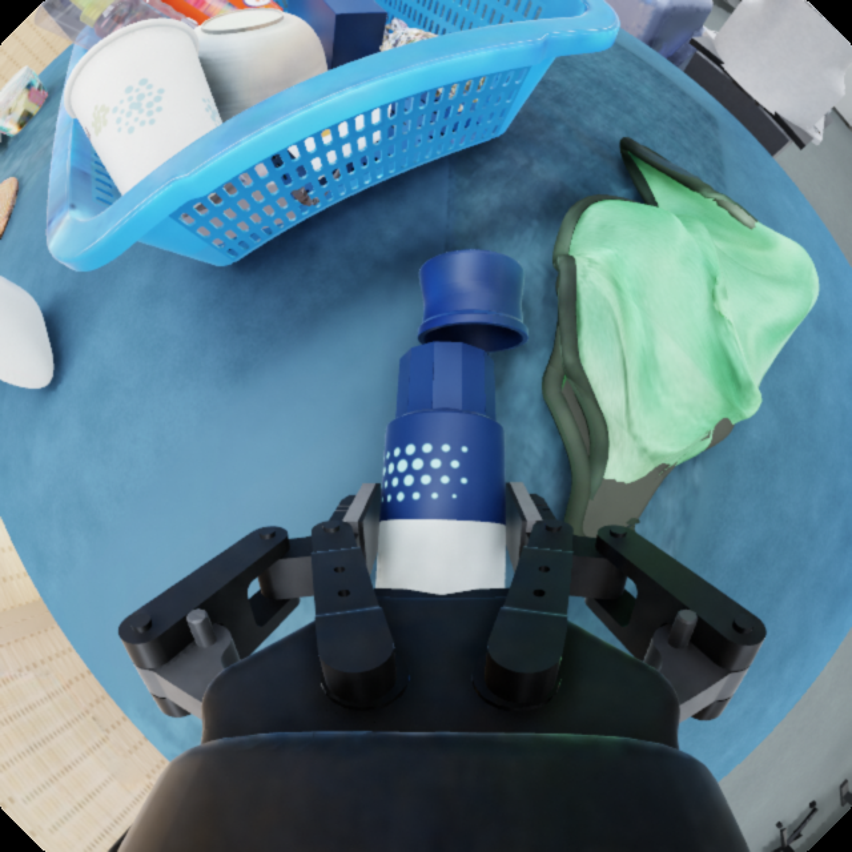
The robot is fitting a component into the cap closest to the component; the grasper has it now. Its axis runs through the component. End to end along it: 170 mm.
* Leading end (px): (446, 365)
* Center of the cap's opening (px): (473, 339)
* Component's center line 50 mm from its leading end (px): (443, 477)
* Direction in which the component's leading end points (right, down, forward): [0.04, -0.94, 0.33]
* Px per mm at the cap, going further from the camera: 0.7
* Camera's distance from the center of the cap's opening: 17.1 cm
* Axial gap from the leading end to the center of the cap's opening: 10 mm
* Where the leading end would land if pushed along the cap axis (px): (446, 343)
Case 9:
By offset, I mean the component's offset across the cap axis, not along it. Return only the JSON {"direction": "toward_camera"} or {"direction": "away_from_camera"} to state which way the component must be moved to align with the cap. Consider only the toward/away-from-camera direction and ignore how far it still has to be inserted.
{"direction": "toward_camera"}
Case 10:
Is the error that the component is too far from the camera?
Yes
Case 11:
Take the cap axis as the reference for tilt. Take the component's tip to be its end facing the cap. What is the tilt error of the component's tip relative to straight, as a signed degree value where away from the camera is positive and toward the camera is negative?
+15.4°
